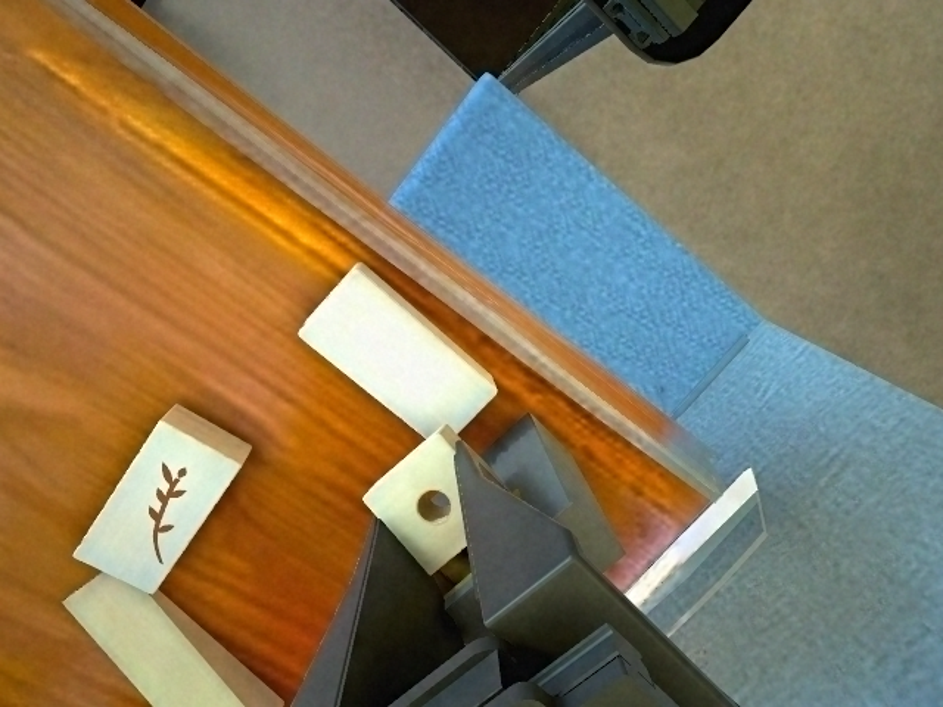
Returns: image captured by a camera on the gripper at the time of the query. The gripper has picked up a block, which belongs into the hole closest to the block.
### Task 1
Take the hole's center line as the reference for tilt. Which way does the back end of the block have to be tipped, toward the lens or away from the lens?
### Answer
Toward the lens
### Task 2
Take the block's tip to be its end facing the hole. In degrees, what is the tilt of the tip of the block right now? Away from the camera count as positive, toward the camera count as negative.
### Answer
-16°
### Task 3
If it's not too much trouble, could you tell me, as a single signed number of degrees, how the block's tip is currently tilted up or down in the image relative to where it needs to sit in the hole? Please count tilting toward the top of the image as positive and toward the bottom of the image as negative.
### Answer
-8°
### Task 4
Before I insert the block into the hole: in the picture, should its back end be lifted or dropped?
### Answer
Dropped
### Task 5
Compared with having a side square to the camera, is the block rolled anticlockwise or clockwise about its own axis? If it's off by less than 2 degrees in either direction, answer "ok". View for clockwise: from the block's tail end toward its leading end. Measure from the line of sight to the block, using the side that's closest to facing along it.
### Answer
Clockwise
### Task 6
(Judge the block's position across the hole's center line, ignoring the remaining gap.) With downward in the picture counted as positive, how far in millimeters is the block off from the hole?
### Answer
-2.6 mm
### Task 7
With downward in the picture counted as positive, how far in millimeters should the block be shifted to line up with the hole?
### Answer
+2.6 mm
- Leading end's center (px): (471, 535)
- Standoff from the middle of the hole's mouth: 3.5 mm
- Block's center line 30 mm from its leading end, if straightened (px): (398, 472)
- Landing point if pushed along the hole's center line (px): (479, 542)
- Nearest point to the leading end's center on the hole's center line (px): (465, 542)
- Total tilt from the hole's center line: 17 degrees
